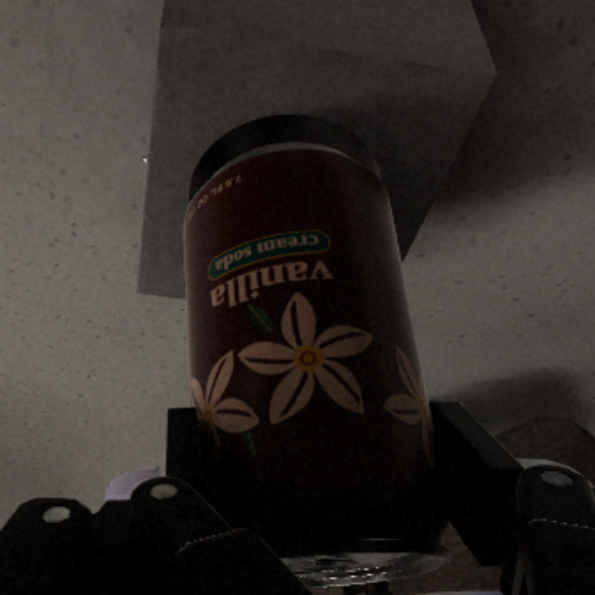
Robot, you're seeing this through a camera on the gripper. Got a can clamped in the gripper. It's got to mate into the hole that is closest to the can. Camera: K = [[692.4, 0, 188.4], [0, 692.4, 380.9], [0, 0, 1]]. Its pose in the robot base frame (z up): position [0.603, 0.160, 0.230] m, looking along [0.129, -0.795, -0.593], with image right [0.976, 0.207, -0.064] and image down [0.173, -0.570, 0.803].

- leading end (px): [281, 198]
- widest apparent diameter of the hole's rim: 193 px
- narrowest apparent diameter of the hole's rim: 153 px
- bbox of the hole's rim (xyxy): [189, 114, 381, 268]
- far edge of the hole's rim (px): [285, 268]
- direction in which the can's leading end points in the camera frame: [-0.04, -0.91, 0.40]
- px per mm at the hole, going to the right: 3.3
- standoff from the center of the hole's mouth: 11.3 mm
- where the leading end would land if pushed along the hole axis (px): [281, 173]
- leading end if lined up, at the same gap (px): [284, 224]

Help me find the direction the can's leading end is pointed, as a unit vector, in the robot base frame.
[-0.14, 0.19, -0.97]

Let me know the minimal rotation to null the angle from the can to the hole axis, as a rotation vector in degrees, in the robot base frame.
[-11, -8, 0]

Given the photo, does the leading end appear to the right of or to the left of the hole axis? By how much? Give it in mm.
left, 0.5 mm

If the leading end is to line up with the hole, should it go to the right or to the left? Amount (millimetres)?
right, 0.5 mm

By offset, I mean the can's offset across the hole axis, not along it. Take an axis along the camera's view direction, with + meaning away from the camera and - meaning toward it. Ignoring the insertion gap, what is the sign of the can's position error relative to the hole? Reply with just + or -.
-

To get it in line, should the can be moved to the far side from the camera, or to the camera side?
To the far side from the camera, 9.6 mm.

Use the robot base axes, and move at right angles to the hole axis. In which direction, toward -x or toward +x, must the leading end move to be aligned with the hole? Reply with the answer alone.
+x

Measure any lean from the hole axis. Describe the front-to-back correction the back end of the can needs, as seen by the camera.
Leaning toward the camera

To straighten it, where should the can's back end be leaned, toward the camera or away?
It should be leaned toward the camera.

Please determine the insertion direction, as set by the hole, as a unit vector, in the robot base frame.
[0.00, 0.00, -1.00]
